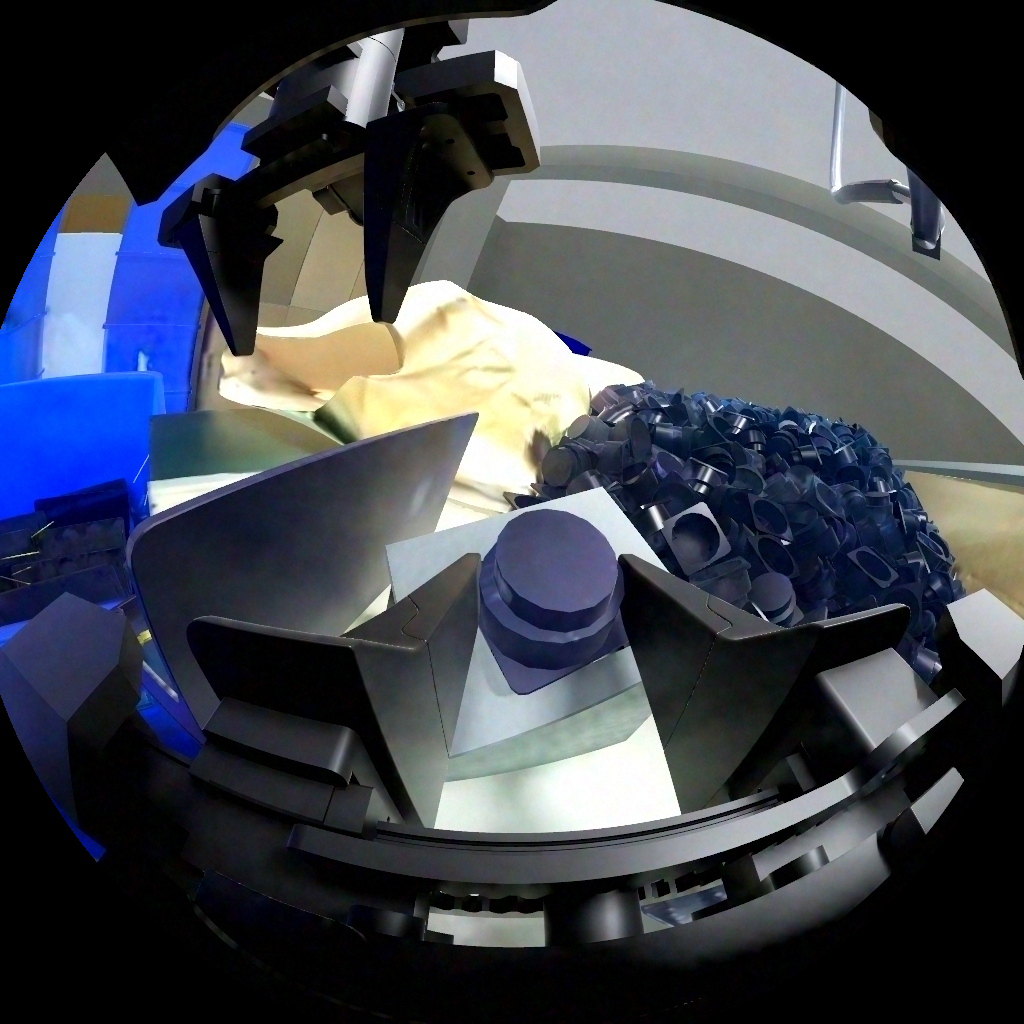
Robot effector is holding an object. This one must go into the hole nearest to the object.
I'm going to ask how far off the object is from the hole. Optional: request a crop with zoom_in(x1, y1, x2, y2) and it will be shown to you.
zoom_in(380, 500, 700, 820)
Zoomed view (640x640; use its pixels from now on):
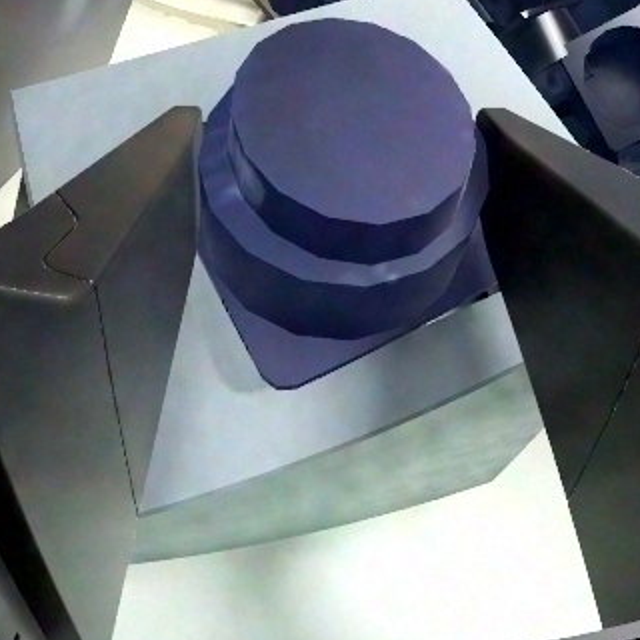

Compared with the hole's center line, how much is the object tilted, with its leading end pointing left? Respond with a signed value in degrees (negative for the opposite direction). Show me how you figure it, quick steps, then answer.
Leading end at (334, 224)
20 mm back along its center line: (346, 150)
If it were straight, that would be at (344, 152)
The difference has a component of 1.5 px right
At about 7.32 px/mm, that's 1.5 / 7.32 = 0.2 mm
Its rear end leans asin(0.2 / 20) = 1° that way, so its leading end points left
Final answer: 1

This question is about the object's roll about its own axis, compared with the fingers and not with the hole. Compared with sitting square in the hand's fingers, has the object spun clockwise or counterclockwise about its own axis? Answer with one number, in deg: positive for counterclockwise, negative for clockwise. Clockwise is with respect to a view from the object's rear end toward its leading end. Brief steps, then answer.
Across its leading end, its midline runs from (209, 277) to (444, 172)
Square in the fingers, that would run from (197, 222) to (465, 221)
So it's rolled about 27° counterclockwise
Final answer: 27

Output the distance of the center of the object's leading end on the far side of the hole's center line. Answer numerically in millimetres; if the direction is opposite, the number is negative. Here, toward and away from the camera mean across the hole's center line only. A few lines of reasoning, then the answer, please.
Leading end at (334, 224), hole at (318, 213)
Gap along the axis ≈ 0.9 mm
Pushed straight in, it lands at (333, 227)
Its miss has a component of 11.9 px towards the camera
Scale that way ≈ 5.37 px/mm
Offset = 11.9 / 5.37 = 2.2 mm
Final answer: -2.2

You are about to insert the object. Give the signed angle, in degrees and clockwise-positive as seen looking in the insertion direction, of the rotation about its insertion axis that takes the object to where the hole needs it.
+5°

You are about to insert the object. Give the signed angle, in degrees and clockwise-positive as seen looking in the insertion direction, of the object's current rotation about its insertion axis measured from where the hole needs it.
-5°

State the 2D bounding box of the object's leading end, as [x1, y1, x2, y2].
[156, 86, 518, 399]

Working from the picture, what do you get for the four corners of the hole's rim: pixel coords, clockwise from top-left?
(133, 142), (384, 67), (520, 281), (226, 401)

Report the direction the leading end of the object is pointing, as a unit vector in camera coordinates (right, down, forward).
[-0.01, 0.71, 0.70]

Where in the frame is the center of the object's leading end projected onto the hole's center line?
(318, 210)
